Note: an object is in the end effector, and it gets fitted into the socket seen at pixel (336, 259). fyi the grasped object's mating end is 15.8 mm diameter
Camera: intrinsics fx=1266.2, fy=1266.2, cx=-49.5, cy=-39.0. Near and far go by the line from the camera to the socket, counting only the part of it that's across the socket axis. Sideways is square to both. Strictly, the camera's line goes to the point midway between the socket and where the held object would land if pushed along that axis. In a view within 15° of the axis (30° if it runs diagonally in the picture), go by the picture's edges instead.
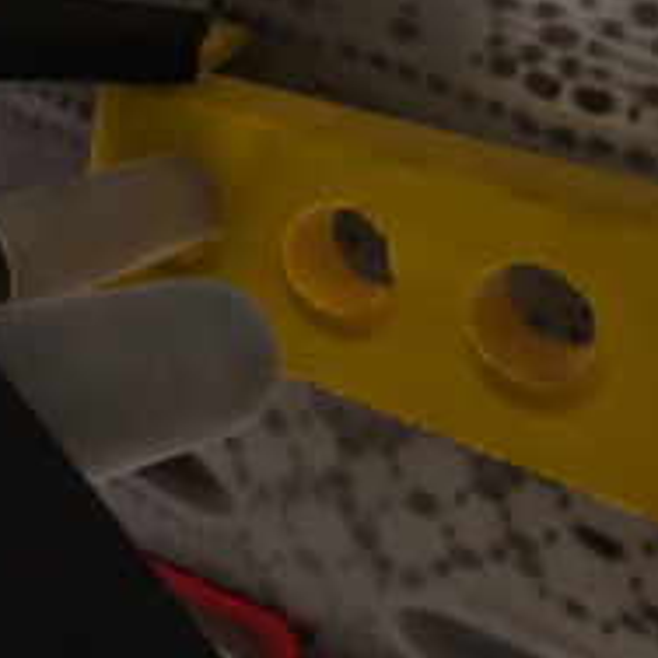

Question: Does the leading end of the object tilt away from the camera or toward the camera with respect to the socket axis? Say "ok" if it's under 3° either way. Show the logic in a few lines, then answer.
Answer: Leading end at (234, 349)
20 mm back along its center line: (108, 379)
If it were straight, that would be at (133, 407)
The difference has a component of 10.8 px away from the camera
At about 8.57 px/mm, that's 10.8 / 8.57 = 1.3 mm
Its back end leans asin(1.3 / 20) = 4° that way, so its leading end points toward the camera
So: Toward

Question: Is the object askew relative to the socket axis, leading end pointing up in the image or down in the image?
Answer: Down

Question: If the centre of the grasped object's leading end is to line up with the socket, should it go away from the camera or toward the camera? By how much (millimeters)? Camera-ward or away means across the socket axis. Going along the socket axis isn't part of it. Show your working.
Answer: Leading end at (234, 349), socket at (336, 259)
Gap along the axis ≈ 60.6 mm
Pushed straight in, it lands at (432, 235)
Its miss has a component of 93.6 px toward the camera
Scale that way ≈ 6.38 px/mm
Offset = 93.6 / 6.38 = 14.7 mm
So: Away, 14.7 mm
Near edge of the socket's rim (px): (380, 234)
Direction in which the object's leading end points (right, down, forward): [0.74, 0.07, 0.67]
